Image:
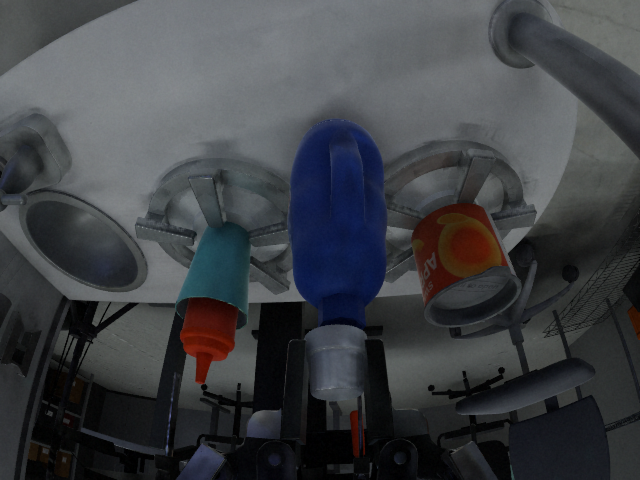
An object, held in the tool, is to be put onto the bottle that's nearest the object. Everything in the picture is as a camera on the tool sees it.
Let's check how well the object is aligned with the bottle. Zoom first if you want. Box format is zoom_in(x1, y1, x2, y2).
zoom_in(250, 310, 370, 430)
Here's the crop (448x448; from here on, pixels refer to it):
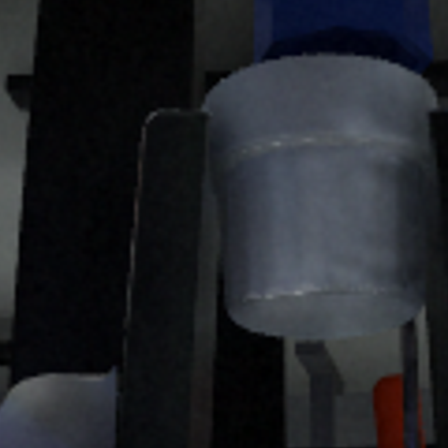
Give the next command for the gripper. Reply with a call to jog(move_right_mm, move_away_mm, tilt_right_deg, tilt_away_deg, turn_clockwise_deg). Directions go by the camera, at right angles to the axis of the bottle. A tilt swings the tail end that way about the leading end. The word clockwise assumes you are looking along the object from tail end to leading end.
jog(2.7, 2.6, 0, 3, 0)
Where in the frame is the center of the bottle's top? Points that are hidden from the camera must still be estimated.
x=343, y=67
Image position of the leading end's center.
x=319, y=105
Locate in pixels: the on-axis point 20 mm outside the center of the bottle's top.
x=349, y=240
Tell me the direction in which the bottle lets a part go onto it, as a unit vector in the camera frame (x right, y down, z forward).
[0.00, -0.76, 0.65]
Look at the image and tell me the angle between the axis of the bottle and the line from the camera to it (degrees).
65°
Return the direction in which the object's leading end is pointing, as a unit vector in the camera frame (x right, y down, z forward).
[0.00, -0.73, 0.69]
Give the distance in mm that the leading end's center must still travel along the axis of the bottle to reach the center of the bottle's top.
6 mm
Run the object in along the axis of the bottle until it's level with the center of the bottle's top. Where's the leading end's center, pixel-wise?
x=318, y=58
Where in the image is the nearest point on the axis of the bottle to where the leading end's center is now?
x=345, y=114
